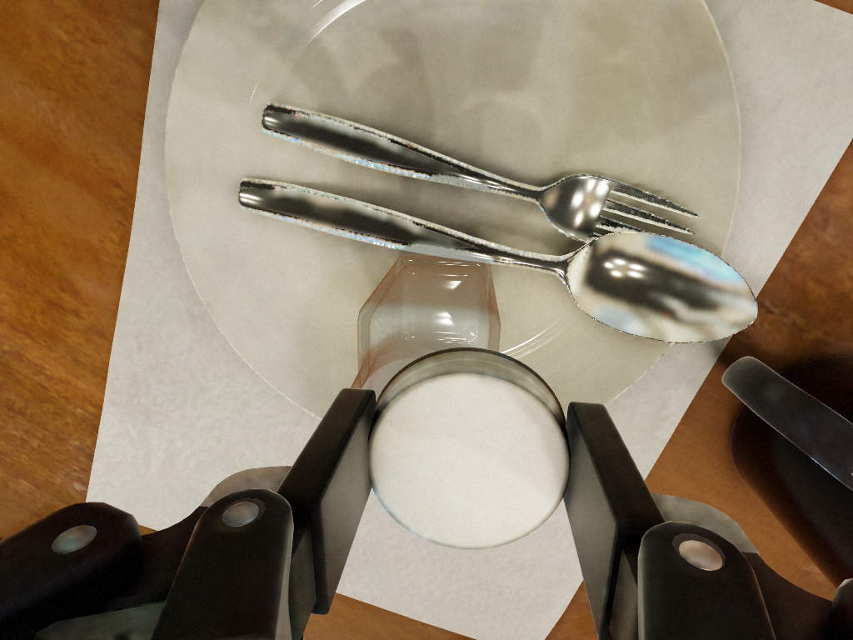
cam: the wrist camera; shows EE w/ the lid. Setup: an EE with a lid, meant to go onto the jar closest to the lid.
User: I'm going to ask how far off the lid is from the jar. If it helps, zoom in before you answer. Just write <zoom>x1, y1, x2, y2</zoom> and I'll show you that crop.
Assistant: <zoom>230, 170, 700, 640</zoom>
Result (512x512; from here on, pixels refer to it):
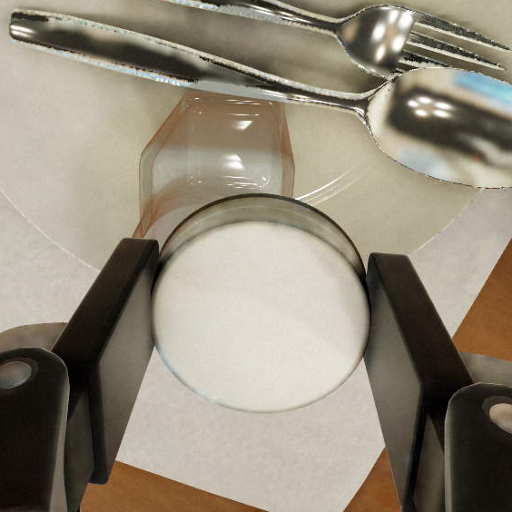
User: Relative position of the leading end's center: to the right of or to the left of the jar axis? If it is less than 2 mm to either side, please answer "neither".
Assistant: Right
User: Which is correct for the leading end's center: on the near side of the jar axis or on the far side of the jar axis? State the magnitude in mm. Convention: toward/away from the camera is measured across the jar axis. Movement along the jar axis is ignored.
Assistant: Near side, 3.7 mm
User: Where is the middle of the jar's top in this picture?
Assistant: (205, 268)
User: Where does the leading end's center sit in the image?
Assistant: (258, 291)
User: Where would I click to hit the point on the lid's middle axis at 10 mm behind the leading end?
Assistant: (257, 319)
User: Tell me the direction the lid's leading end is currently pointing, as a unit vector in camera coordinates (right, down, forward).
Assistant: [0.09, -0.29, 0.95]
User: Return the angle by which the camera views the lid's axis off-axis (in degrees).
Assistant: 30.4°
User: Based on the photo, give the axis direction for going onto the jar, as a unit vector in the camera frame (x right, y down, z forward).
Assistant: [0.09, -0.31, 0.95]
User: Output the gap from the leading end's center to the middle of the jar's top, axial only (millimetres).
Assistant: 12.9 mm
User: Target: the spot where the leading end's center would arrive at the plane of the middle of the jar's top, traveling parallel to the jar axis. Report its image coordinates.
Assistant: (258, 261)
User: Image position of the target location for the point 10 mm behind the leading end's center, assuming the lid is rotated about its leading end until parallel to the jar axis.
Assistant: (257, 320)
